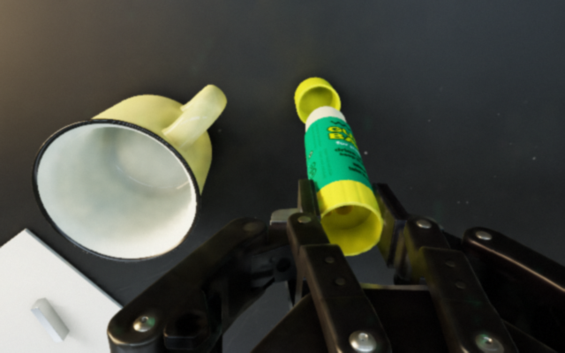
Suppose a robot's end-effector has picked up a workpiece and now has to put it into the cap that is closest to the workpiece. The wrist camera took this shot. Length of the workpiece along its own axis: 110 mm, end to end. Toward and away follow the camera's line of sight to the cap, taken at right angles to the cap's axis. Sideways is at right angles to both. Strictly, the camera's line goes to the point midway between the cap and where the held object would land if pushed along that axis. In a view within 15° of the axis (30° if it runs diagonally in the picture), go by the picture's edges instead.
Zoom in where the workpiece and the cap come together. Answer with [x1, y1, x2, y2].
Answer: [210, 60, 400, 250]
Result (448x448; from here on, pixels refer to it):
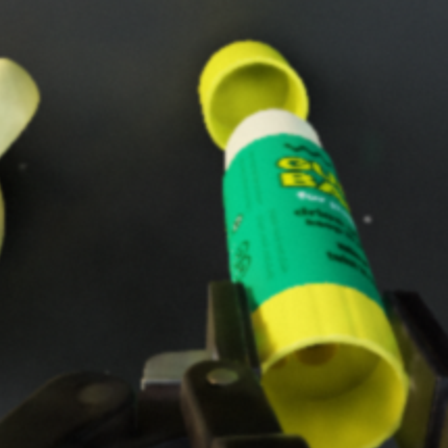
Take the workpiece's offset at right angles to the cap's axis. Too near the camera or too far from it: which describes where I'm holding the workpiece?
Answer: Too far from it.
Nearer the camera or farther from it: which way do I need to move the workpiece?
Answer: Nearer the camera.
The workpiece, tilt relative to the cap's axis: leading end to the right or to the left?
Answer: Right
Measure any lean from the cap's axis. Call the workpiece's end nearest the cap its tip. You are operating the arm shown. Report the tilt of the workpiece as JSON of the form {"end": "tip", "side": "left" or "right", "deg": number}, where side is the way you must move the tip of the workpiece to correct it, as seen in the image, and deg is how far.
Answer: {"end": "tip", "side": "left", "deg": 5.0}
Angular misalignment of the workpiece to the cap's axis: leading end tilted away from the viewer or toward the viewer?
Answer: Toward
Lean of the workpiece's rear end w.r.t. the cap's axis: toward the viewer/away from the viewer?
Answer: Away
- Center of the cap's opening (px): [256, 109]
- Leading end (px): [271, 149]
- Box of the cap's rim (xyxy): [209, 62, 302, 155]
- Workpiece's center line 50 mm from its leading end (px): [290, 235]
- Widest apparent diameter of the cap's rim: 95 px
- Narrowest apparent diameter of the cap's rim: 89 px
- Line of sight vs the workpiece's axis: 24.6°
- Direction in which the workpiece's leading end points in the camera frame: [0.01, -0.53, 0.85]
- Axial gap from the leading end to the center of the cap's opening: 11.8 mm
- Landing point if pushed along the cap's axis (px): [265, 137]
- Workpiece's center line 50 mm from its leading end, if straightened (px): [300, 212]
